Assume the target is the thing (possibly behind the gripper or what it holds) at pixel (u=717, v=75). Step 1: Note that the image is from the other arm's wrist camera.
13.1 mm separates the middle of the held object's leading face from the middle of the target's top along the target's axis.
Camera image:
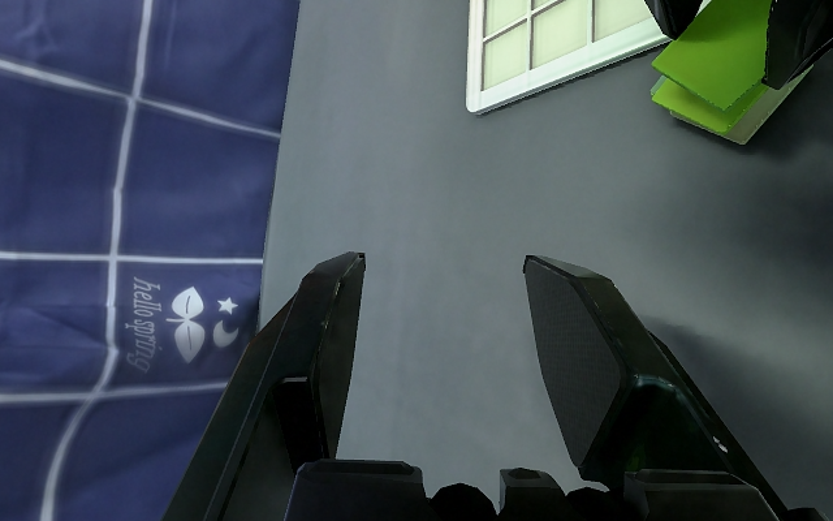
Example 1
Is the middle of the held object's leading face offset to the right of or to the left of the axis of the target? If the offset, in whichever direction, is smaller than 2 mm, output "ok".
Right
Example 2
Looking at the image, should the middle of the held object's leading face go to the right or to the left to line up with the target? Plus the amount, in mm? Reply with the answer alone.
5.1 mm left
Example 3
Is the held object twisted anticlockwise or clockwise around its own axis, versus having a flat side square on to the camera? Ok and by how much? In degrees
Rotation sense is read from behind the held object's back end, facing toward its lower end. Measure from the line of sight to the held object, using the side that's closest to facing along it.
35° anticlockwise
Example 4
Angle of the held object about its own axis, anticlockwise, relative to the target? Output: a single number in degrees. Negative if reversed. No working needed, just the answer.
-7
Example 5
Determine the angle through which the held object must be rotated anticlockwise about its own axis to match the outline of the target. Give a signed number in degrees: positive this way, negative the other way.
+7
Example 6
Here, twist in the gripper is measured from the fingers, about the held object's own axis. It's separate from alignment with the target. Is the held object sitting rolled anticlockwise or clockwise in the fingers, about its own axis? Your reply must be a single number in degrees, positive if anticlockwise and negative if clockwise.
0
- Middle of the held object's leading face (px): (729, 49)
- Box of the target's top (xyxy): [649, 19, 803, 134]
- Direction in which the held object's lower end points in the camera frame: [0.68, 0.09, 0.73]
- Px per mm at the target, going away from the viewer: 2.9
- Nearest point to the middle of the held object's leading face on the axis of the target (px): (706, 58)
